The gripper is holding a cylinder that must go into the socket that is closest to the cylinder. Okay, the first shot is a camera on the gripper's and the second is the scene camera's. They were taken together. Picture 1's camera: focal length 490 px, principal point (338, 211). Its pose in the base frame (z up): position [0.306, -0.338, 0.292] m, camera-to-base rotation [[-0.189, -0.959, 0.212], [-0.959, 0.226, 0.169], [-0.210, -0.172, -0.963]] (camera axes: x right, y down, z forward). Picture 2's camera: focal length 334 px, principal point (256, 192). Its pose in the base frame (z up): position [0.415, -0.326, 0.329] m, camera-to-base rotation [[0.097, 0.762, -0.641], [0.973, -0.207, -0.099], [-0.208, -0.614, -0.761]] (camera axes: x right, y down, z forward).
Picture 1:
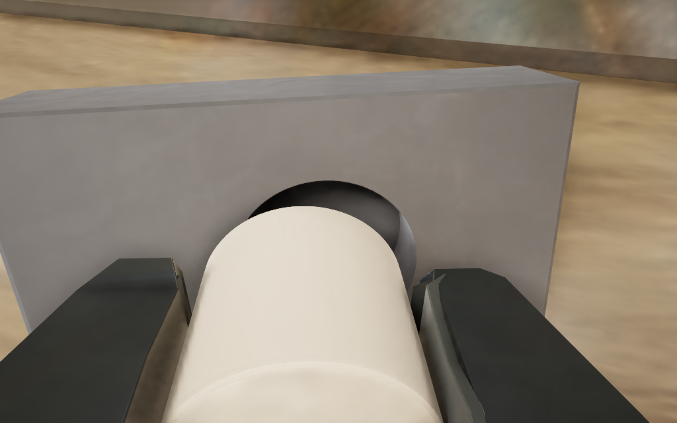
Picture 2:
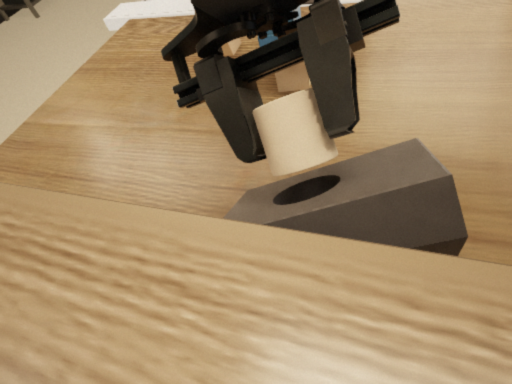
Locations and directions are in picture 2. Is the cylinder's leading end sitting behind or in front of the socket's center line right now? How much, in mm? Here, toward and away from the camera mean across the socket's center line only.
in front, 3.3 mm

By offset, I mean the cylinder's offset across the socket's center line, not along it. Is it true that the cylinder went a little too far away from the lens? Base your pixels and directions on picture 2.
No

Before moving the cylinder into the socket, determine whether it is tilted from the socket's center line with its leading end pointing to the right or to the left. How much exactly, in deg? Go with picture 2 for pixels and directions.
left, 2°

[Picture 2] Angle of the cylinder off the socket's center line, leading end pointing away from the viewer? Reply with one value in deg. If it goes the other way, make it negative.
-4
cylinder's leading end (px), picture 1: (303, 289)
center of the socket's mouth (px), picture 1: (325, 265)
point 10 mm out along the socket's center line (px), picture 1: (329, 295)
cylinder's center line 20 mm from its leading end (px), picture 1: (303, 391)
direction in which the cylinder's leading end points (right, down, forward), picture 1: [-0.06, -0.46, 0.88]
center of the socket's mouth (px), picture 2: (305, 189)
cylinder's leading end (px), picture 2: (304, 165)
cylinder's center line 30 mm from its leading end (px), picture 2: (284, 99)
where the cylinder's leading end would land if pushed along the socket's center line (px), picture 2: (313, 188)
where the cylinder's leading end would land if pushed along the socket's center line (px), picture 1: (302, 255)

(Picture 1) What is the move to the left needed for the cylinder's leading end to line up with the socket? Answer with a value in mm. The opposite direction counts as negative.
-4.0
